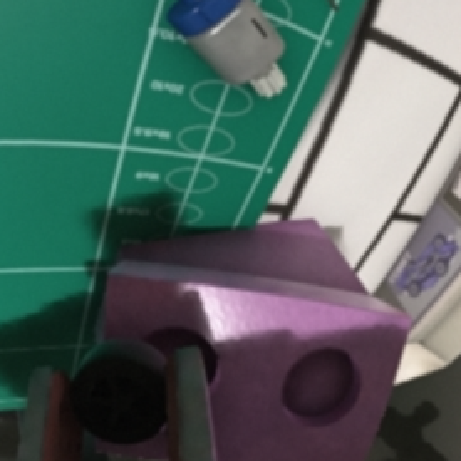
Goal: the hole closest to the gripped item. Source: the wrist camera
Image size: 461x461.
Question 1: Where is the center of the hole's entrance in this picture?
(173, 371)

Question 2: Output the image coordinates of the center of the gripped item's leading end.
(127, 381)

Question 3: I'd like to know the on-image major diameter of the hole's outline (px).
92

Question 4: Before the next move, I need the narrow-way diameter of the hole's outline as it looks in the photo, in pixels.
85

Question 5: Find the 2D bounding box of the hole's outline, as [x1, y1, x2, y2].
[127, 326, 219, 412]

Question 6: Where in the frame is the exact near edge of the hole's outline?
(183, 327)

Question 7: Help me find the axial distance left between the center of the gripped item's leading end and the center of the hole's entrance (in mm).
14.6

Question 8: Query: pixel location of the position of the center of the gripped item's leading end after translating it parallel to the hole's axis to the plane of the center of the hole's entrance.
(134, 360)

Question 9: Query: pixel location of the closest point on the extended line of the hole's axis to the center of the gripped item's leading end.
(172, 393)

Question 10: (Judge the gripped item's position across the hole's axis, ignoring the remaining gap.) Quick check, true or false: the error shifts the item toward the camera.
True

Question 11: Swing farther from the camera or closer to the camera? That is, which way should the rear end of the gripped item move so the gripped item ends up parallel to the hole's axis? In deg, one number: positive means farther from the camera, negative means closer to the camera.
-3

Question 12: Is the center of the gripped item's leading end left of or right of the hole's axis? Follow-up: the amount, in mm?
11.7 mm left

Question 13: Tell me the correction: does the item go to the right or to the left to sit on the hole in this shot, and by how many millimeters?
To the right, 11.7 millimeters

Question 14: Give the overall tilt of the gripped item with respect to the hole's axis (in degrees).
3
